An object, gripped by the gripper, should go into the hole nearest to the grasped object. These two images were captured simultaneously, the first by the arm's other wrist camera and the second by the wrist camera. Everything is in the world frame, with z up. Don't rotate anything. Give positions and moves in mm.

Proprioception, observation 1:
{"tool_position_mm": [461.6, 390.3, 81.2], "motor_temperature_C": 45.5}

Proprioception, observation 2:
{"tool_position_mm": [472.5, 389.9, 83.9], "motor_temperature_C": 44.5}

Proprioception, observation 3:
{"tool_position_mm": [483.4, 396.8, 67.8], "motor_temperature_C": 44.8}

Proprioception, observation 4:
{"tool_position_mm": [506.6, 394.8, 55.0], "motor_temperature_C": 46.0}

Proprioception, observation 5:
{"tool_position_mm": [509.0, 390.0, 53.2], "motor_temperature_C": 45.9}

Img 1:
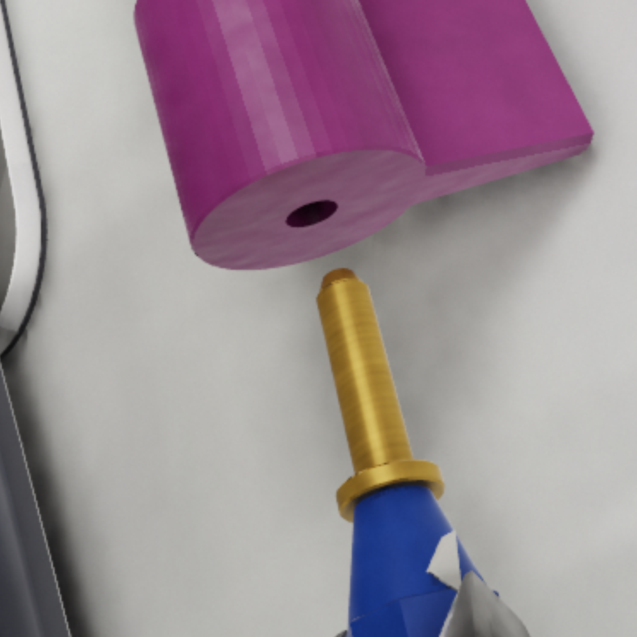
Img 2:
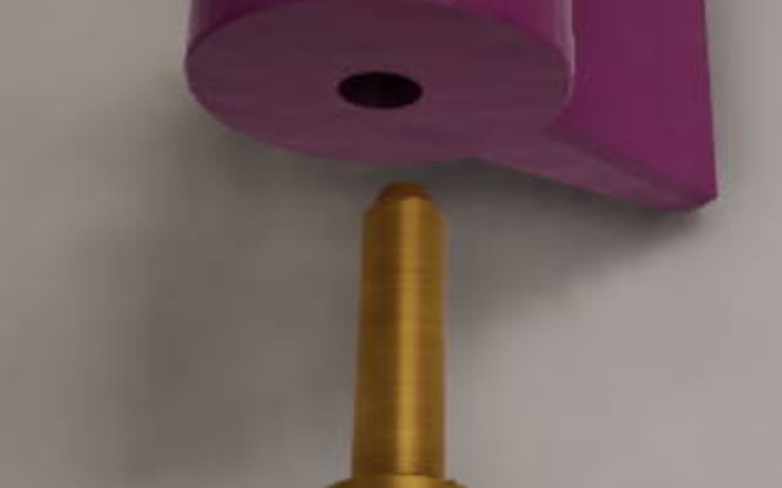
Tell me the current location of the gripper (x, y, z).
[509.0, 390.0, 53.2]
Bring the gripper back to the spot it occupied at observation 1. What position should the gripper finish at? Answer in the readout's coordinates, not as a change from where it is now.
[461.6, 390.3, 81.2]
